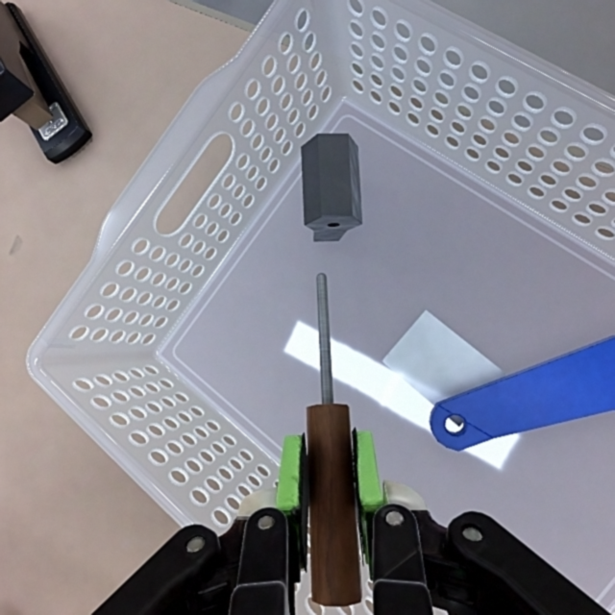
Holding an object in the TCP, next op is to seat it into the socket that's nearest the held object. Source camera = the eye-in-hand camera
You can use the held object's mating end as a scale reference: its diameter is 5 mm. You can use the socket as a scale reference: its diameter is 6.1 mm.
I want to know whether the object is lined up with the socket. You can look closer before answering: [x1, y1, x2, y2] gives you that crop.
[250, 180, 400, 330]
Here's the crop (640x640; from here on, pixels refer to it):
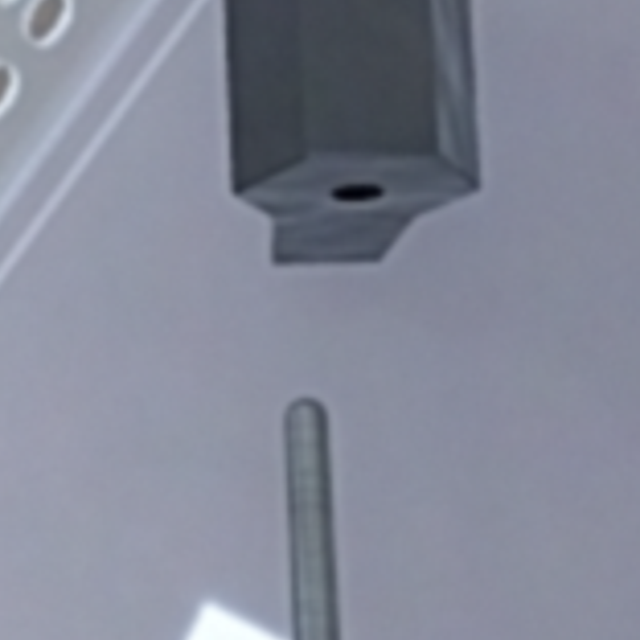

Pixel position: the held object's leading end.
(305, 399)

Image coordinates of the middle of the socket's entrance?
(357, 193)

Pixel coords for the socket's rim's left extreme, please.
(330, 195)

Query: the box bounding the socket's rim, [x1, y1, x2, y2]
[330, 185, 384, 201]

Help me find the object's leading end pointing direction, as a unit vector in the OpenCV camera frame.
[-0.03, -0.92, 0.38]

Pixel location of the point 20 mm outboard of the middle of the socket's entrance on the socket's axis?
(365, 367)

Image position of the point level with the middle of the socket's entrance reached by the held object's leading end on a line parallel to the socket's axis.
(295, 192)

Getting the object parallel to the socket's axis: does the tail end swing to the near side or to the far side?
Far side

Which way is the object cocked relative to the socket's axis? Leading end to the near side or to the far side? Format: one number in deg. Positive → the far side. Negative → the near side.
+17
